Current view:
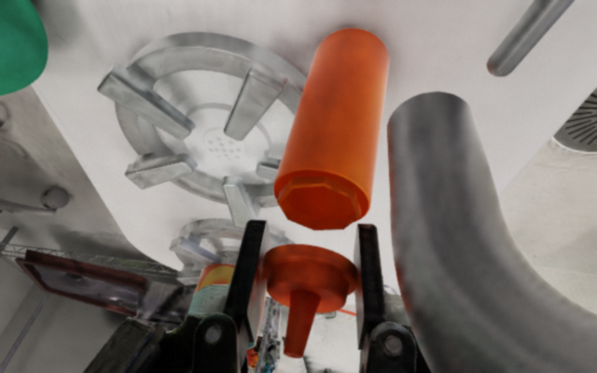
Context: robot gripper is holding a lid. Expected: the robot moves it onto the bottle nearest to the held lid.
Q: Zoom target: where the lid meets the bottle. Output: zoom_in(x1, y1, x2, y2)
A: zoom_in(110, 53, 430, 373)
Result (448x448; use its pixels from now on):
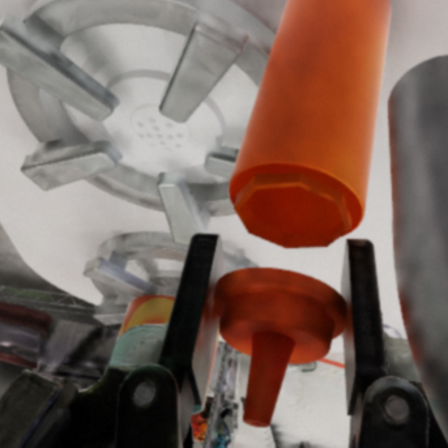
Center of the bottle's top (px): x=291, y=218
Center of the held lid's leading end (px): x=280, y=299
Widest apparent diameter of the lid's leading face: 135 px
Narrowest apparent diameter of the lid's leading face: 61 px
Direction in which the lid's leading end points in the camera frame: [0.15, -0.77, 0.62]
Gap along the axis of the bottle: 13.4 mm
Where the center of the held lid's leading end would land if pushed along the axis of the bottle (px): x=287, y=255

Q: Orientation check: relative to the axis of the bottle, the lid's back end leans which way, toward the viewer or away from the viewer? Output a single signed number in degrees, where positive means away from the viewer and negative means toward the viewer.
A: -1

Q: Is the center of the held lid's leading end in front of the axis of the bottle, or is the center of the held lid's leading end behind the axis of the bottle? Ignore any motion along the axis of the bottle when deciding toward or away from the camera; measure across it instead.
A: Behind
